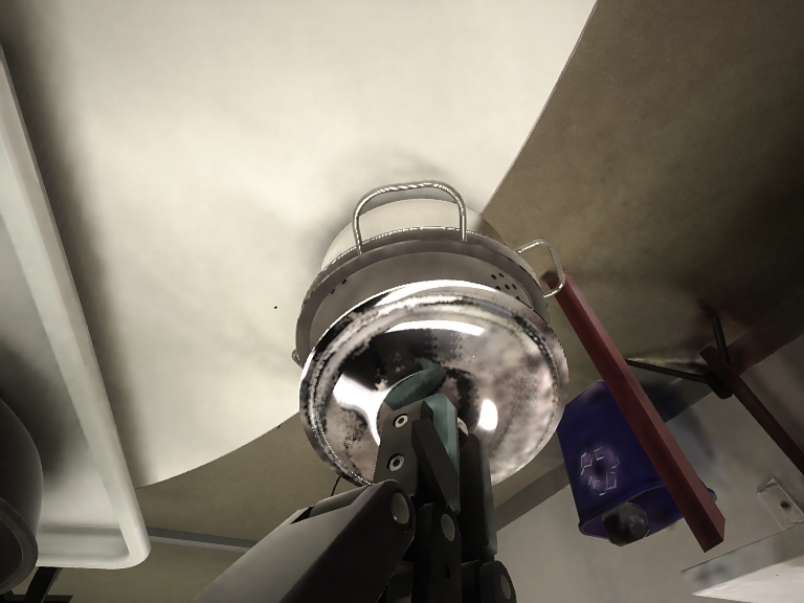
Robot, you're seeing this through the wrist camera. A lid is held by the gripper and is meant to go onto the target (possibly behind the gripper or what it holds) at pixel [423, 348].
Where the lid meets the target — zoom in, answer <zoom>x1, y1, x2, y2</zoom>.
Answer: <zoom>190, 70, 660, 540</zoom>
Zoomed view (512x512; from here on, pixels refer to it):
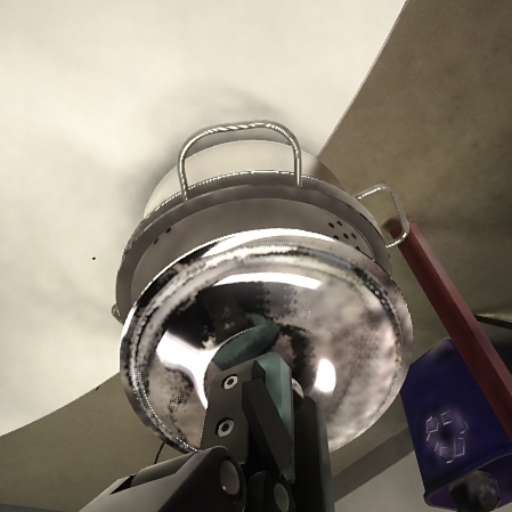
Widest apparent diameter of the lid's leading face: 294 px
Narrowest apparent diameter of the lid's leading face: 235 px
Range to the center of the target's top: 16.5 cm
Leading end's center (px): [267, 363]

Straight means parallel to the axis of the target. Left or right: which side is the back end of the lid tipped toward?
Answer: Right
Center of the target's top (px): [254, 302]

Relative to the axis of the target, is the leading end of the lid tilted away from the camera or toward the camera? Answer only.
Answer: Away

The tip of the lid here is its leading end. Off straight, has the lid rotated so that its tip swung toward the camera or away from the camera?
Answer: Away from the camera

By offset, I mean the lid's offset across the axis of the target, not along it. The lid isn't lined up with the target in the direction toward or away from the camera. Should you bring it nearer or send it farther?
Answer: Nearer

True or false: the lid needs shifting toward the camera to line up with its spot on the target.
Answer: True
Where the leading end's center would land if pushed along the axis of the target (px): [259, 310]
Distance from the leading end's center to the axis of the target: 4.9 mm
